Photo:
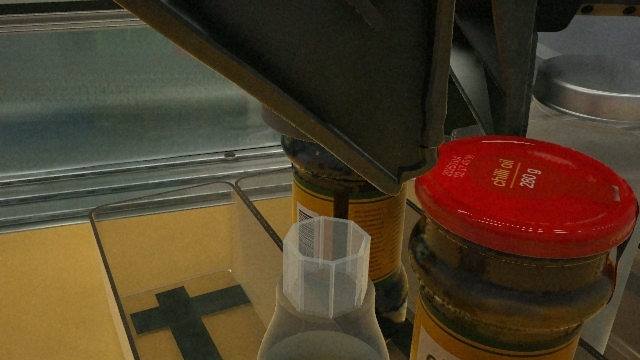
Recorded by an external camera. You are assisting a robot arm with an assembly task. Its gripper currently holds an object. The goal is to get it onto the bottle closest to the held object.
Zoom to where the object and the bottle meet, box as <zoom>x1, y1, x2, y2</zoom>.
<zoom>160, 0, 470, 310</zoom>
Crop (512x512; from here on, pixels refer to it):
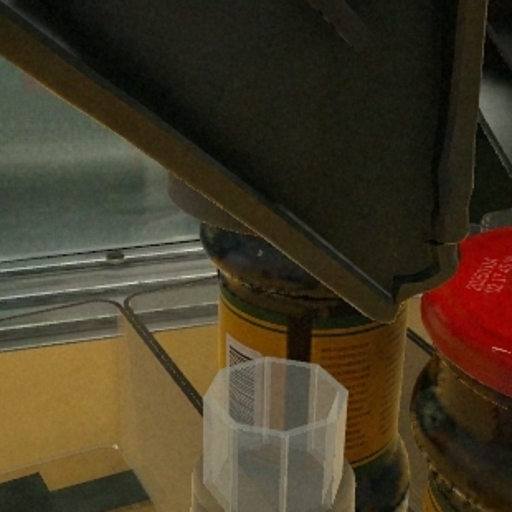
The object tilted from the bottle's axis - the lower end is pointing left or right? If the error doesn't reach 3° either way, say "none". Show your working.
Lower end at (270, 197)
10 mm back along its center line: (277, 123)
If it were straight, that would be at (272, 123)
The difference has a component of 5.6 px right
At about 7.94 px/mm, that's 5.6 / 7.94 = 0.7 mm
Its rear end leans asin(0.7 / 10) = 4° that way, so its lower end points left
=> left
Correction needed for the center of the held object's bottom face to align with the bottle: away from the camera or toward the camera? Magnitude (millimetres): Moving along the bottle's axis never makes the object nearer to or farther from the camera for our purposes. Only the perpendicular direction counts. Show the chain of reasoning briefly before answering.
Lower end at (270, 197), bottle at (276, 394)
Gap along the axis ≈ 31.2 mm
Pushed straight on, it lands at (265, 396)
Its miss has a component of 2.2 px toward the camera
Scale that way ≈ 3.84 px/mm
Offset = 2.2 / 3.84 = 0.6 mm
=> 0.6 mm away
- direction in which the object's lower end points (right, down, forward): [-0.09, 0.89, 0.45]
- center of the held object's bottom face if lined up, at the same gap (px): (282, 195)
